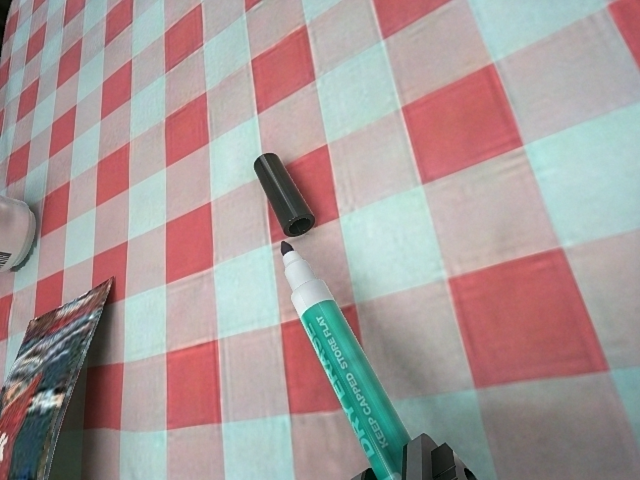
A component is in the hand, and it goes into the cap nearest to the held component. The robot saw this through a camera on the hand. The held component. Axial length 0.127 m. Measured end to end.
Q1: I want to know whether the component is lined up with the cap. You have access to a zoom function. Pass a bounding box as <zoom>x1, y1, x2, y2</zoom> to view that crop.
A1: <zoom>200, 160, 320, 280</zoom>
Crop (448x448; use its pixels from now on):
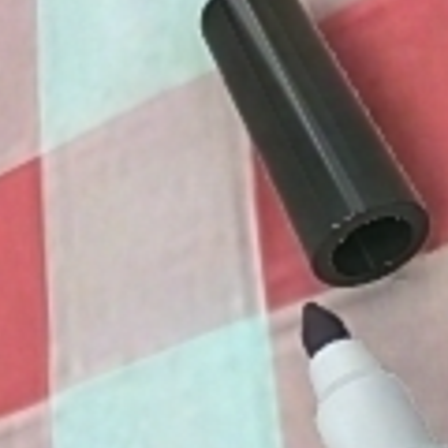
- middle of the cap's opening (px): (372, 247)
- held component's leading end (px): (308, 304)
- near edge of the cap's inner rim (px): (362, 225)
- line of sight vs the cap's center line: 58°
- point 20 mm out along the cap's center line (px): (439, 373)
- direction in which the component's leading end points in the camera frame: [-0.43, -0.72, 0.54]
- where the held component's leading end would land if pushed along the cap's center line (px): (271, 229)
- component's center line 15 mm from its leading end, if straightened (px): (360, 410)
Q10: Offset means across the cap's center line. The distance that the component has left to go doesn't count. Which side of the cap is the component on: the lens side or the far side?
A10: the lens side
